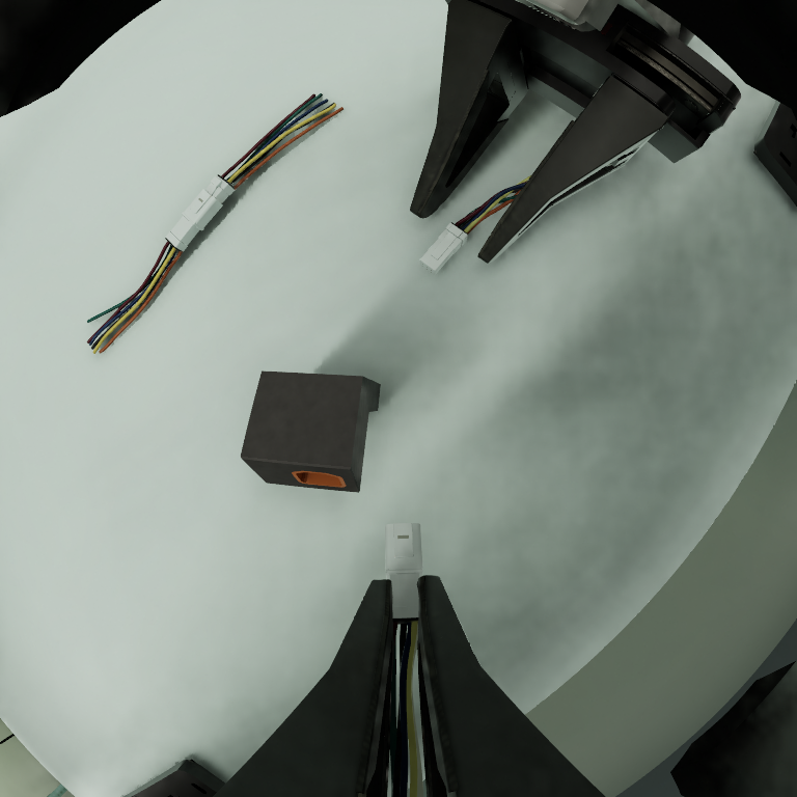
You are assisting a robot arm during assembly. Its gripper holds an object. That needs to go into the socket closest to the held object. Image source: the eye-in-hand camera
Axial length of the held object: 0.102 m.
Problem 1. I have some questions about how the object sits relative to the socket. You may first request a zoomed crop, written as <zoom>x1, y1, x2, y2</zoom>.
<zoom>260, 400, 540, 680</zoom>
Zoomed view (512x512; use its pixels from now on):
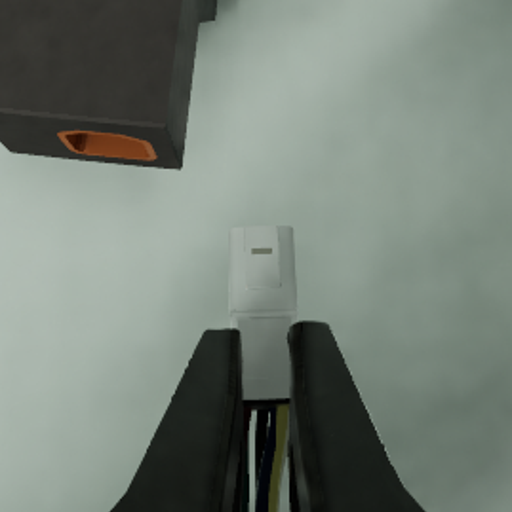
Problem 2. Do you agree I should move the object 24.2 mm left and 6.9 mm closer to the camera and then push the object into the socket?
Not yet. Swing the object's back end 4.5° left and 12.6° farther from the camera, pivoting on its leading end. Then make that move, and guide it straight in.
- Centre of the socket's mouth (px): (107, 146)
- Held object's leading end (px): (261, 236)
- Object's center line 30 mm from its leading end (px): (267, 429)
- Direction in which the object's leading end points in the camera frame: [-0.03, -0.77, 0.64]
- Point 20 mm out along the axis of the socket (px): (89, 280)
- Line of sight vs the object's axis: 68.1°
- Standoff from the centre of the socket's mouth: 9.5 mm
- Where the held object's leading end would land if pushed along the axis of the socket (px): (265, 176)
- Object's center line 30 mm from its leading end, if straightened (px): (245, 430)
